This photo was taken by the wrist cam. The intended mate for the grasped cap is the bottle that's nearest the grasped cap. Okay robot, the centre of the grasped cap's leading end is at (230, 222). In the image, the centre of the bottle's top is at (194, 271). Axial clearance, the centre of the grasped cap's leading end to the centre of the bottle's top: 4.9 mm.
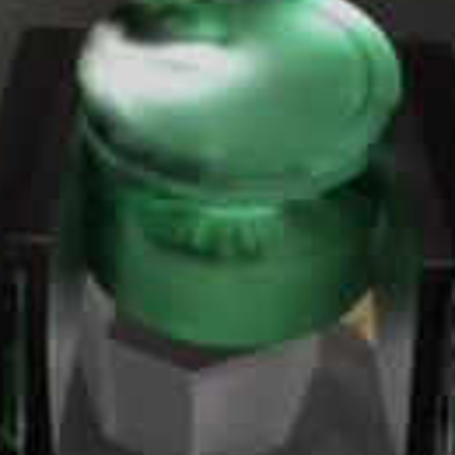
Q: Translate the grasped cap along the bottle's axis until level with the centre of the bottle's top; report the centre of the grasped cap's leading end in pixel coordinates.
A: (230, 252)

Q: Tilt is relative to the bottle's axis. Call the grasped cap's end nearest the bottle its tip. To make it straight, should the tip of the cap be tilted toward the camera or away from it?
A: The tip should be tilted 6° away from the camera.

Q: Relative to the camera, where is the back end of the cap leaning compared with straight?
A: Away from the camera

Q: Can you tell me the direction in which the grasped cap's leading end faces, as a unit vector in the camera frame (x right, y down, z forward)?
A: [0.02, 0.84, 0.54]

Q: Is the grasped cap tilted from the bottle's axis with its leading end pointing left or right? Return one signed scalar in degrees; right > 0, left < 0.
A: -1

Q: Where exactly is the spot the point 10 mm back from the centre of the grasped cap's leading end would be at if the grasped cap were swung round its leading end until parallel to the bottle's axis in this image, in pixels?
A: (231, 155)

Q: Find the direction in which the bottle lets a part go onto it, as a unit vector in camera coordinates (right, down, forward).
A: [0.04, 0.78, 0.63]

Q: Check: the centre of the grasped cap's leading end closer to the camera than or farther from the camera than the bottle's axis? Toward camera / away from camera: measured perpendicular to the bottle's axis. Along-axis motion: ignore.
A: Farther

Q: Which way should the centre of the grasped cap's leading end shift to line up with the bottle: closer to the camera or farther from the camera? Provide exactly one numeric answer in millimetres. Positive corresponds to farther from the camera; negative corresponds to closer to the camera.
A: -2.3
